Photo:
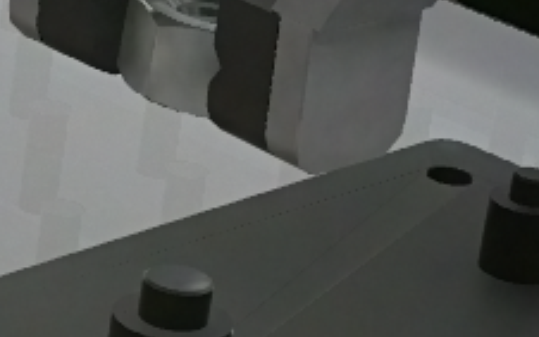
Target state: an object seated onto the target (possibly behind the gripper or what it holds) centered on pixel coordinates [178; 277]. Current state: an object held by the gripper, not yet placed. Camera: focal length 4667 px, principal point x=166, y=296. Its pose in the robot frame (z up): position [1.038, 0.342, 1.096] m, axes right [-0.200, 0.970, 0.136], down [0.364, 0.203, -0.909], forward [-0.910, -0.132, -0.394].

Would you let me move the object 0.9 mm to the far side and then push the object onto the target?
Not yet. Swing the object's back end 2° left and 3° to the near side, pivoting on its lower end. Then make that move, and guide it straight on.
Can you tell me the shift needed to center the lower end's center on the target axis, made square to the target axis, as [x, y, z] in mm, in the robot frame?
[-0.9, 0.0, 0.0]
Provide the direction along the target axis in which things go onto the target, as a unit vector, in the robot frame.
[0.00, 0.00, -1.00]
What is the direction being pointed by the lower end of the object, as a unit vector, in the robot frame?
[0.06, -0.03, -1.00]
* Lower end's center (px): x=205, y=93
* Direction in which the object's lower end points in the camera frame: [-0.18, 0.92, 0.34]
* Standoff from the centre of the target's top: 23.4 mm
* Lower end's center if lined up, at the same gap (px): x=206, y=90
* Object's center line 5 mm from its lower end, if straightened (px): x=211, y=52
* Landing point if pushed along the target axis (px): x=177, y=280
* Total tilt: 4°
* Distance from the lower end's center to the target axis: 0.9 mm
